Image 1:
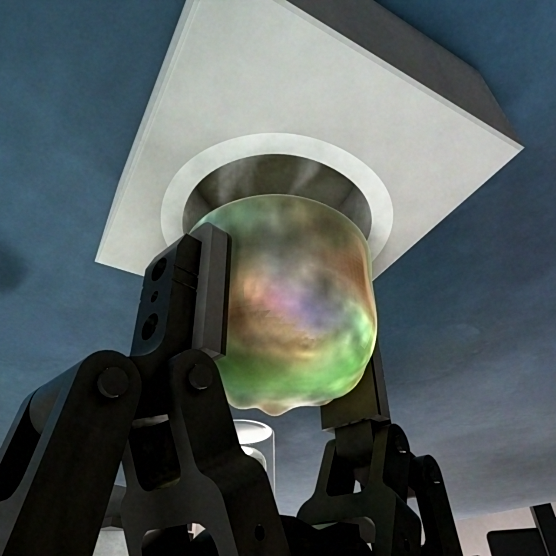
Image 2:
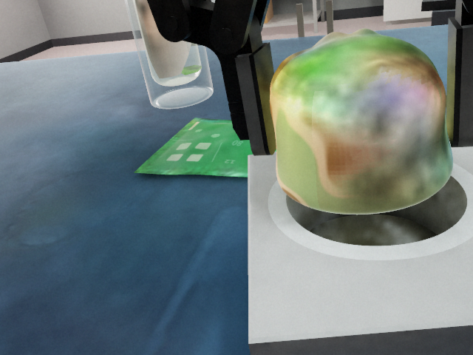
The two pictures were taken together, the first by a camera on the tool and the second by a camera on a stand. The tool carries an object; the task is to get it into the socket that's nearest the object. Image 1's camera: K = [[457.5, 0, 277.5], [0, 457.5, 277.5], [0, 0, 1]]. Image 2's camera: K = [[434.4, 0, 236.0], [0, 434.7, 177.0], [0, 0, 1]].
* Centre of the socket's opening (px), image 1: (277, 231)
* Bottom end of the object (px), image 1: (275, 254)
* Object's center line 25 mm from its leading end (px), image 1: (276, 319)
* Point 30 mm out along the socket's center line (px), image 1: (279, 303)
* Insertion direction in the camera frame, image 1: [-0.02, -0.78, 0.63]
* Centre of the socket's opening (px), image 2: (371, 193)
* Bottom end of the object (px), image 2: (360, 174)
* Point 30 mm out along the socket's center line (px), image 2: (371, 117)
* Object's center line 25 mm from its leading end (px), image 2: (356, 111)
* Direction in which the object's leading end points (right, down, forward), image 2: [0.18, 0.89, 0.43]
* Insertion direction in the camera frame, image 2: [0.15, 0.86, 0.49]
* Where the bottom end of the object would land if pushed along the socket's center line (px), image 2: (360, 185)
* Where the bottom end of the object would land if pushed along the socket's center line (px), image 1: (275, 244)
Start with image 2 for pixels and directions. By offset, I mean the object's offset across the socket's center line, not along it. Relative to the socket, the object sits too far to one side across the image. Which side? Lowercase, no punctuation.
left
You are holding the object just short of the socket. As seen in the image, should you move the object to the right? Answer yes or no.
Yes
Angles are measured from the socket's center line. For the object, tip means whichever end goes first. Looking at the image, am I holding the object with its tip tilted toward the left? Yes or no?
No
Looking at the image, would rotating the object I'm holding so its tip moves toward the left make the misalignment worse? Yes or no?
No
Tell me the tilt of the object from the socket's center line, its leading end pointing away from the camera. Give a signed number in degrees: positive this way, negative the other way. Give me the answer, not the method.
-3
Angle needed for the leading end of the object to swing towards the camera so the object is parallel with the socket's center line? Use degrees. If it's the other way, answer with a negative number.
-3
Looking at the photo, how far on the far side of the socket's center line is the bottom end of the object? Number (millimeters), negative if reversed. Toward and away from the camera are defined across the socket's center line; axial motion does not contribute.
5.2
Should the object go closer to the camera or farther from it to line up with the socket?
Closer
